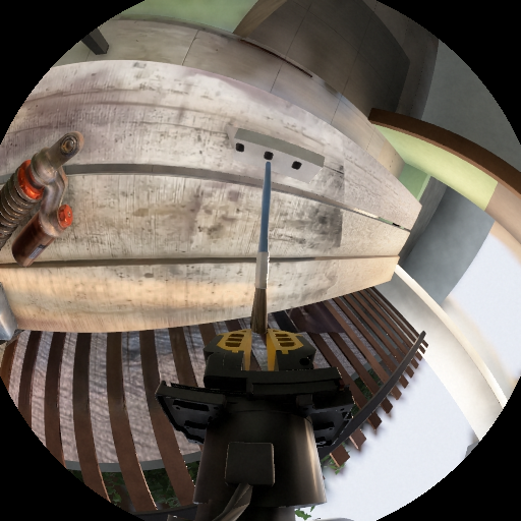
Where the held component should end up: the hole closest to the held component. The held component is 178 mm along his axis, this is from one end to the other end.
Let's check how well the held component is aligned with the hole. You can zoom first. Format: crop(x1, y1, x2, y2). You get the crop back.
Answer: crop(210, 110, 320, 220)
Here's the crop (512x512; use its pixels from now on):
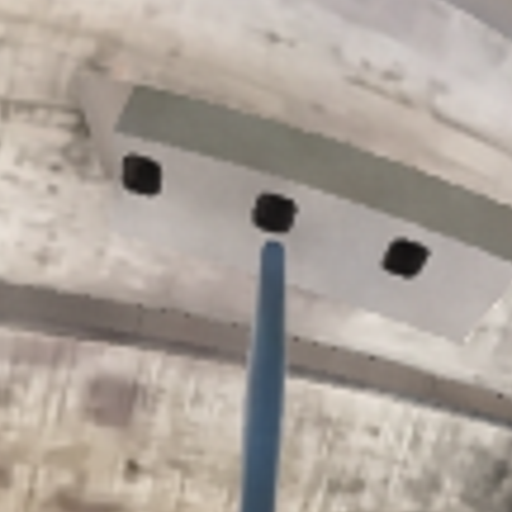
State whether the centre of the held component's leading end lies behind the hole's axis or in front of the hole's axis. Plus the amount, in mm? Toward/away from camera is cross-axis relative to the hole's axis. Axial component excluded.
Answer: in front, 0.5 mm
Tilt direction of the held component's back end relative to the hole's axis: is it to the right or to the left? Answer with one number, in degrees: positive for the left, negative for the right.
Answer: -12
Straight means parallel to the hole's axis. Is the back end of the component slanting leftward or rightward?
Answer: It slants rightward.
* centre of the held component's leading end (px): [273, 241]
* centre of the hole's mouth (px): [274, 214]
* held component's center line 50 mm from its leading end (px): [262, 429]
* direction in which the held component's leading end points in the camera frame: [0.06, -0.99, 0.10]
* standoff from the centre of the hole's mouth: 8.3 mm
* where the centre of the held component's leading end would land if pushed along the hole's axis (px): [282, 215]
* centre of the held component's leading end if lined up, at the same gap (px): [265, 239]
